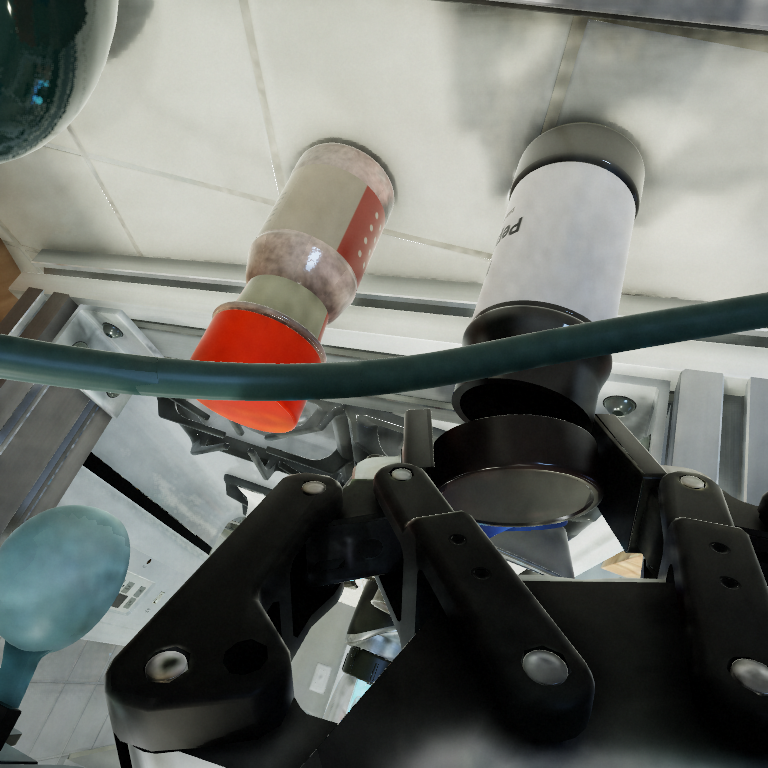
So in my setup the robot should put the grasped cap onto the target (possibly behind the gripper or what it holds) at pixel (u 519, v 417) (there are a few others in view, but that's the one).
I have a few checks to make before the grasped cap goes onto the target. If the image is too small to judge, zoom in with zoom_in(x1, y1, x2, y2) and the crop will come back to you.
zoom_in(390, 270, 670, 550)
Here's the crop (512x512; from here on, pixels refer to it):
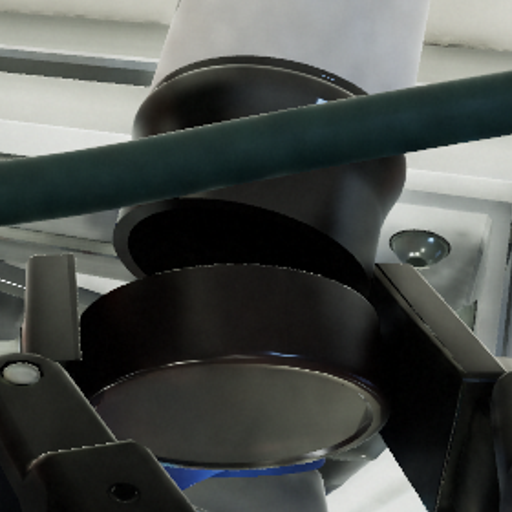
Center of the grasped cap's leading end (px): [222, 335]
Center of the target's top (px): [235, 269]
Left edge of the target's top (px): [110, 239]
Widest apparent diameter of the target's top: 262 px
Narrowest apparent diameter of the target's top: 117 px
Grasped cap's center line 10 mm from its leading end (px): [226, 397]
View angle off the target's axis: 63°
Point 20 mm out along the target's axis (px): [208, 385]
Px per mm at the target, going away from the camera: 2.9
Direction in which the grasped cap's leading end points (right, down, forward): [0.06, -0.85, 0.53]
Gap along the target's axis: 12 mm
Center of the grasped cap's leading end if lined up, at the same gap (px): [220, 335]
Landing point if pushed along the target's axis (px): [238, 268]

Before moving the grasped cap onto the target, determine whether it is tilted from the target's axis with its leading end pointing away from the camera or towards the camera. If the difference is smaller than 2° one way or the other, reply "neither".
Away
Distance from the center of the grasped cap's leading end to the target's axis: 1 mm
